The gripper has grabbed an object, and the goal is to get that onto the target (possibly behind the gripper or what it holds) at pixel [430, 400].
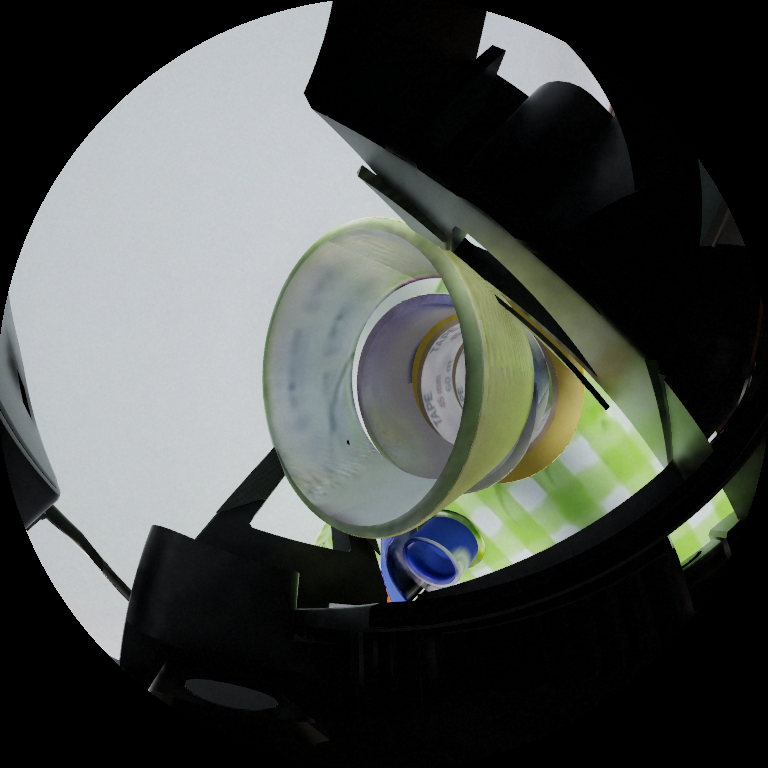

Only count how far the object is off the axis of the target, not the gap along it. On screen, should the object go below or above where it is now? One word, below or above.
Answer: below
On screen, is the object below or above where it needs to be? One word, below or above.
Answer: above
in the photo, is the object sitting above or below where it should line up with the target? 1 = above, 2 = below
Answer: 1
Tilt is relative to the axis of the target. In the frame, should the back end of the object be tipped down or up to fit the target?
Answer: down
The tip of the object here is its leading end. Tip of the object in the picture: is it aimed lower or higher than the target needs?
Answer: lower
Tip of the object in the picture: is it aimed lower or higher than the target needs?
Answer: lower
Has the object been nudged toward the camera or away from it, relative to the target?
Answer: Toward it
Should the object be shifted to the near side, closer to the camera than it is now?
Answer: No
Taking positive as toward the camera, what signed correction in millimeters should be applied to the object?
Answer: -3.4 mm
